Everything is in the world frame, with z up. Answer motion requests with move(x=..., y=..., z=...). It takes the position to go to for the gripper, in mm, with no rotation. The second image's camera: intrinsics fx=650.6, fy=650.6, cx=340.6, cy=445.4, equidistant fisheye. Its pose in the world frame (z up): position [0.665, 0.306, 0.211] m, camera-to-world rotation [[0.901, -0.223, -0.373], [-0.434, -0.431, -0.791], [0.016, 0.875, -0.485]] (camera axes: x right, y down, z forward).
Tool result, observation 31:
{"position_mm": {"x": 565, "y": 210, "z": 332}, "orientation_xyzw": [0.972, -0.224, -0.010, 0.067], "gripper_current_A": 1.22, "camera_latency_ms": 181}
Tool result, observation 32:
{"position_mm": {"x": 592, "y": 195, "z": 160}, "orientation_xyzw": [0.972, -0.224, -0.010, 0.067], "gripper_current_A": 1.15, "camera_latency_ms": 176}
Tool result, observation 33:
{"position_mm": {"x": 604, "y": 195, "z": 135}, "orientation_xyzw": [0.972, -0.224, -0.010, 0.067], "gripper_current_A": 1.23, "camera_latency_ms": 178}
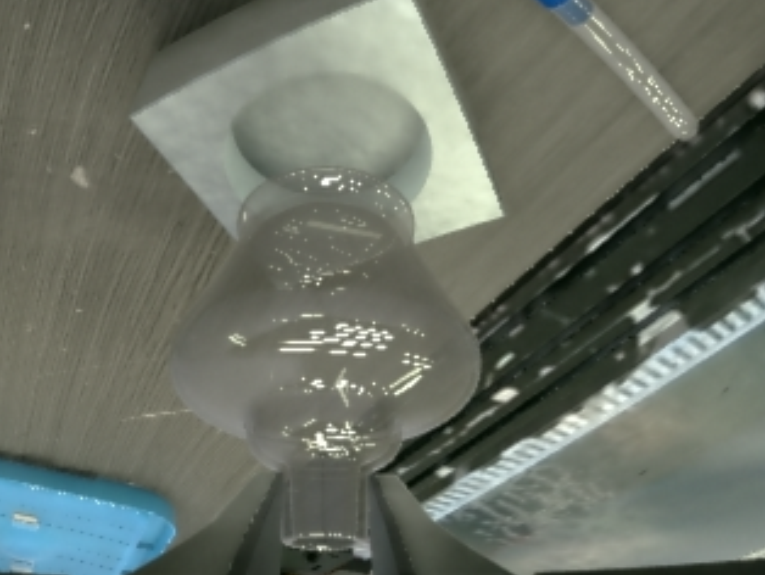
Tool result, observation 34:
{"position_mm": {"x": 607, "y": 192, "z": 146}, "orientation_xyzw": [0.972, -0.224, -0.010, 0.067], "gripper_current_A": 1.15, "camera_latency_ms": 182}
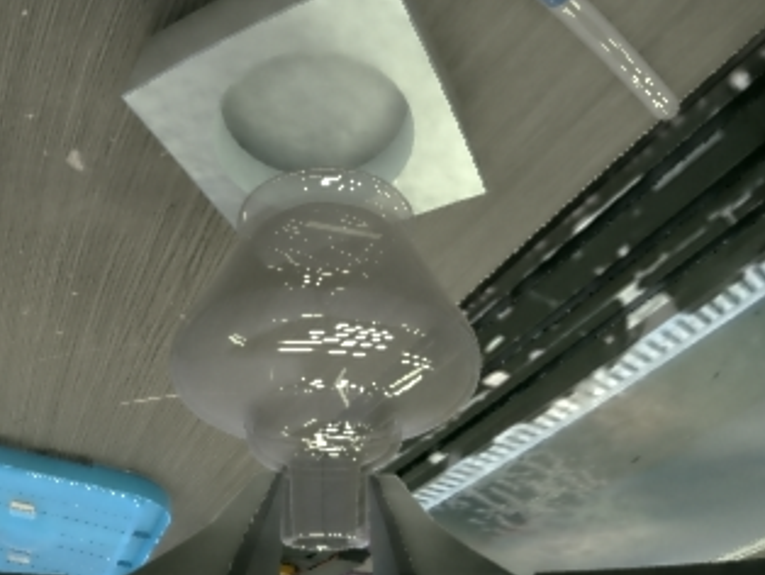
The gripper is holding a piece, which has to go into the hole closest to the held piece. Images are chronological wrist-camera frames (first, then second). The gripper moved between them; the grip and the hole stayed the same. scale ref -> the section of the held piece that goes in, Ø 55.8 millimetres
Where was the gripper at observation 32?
{"x": 592, "y": 195, "z": 160}
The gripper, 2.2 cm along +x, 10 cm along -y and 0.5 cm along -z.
move(x=629, y=92, z=141)
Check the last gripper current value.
1.15 A
